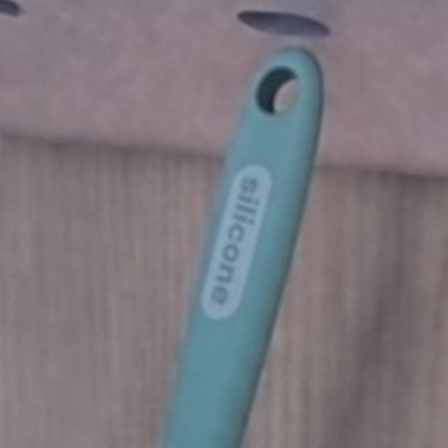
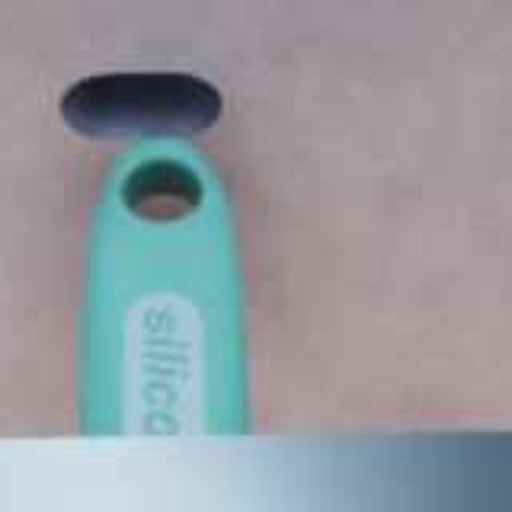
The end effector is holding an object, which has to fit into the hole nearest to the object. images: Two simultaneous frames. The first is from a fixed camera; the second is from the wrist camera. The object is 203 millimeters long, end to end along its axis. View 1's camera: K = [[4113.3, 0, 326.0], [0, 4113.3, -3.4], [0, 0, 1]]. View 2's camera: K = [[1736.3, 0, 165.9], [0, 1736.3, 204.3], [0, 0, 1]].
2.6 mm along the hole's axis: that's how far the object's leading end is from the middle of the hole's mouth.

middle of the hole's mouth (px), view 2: (140, 107)

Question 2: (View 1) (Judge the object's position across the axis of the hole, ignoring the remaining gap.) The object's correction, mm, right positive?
-3 mm

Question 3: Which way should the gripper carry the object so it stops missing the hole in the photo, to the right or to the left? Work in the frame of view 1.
It should carry it to the left.
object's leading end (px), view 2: (161, 144)
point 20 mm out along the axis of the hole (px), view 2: (142, 260)
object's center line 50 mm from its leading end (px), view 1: (221, 361)
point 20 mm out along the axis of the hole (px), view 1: (248, 143)
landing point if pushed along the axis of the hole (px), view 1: (302, 32)

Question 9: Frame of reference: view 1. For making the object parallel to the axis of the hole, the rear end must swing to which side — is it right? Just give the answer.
no

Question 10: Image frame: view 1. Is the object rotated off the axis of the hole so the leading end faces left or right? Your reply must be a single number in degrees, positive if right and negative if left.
-3
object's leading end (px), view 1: (298, 47)
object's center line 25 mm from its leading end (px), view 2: (164, 358)

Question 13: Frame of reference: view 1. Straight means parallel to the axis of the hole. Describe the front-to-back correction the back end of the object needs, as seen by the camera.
Leaning toward the camera

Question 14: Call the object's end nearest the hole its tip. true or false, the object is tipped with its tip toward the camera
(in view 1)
true
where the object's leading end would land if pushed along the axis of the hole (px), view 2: (161, 126)
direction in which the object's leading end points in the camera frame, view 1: [0.23, -0.94, 0.25]
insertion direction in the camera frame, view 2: [-0.02, -0.73, 0.68]
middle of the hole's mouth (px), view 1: (283, 24)
